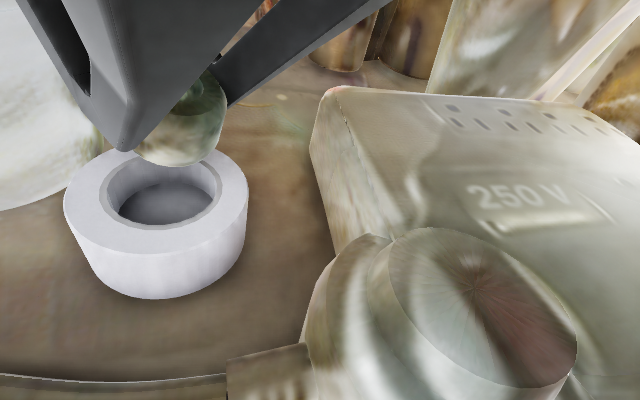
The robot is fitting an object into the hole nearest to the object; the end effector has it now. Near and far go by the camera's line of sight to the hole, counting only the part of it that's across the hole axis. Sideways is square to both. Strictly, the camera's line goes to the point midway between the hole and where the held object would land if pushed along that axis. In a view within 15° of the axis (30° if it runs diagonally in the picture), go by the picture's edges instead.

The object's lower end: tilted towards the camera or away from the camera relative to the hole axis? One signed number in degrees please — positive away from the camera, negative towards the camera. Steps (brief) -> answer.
If it were straight, the object would be seen about 55° from end-on
It's seen about 42° from end-on
Its top leans 55 - 42 = 13° towards the camera, so its lower end points away from the camera
=> +13
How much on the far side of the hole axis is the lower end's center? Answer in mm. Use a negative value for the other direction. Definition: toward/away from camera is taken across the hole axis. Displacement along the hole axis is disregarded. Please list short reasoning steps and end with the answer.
Lower end at [171, 133], hole at [164, 186]
Gap along the axis ≈ 6.7 mm
Pushed straight in, it lands at [173, 153]
Its miss has a component of 32.3 px away from the camera
Scale that way ≈ 2.46 px/mm
Offset = 32.3 / 2.46 = 13.1 mm
=> +13.1
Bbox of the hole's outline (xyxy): [106, 155, 216, 225]
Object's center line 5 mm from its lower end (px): [172, 120]
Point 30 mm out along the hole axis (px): [144, 70]
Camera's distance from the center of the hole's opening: 8.7 cm
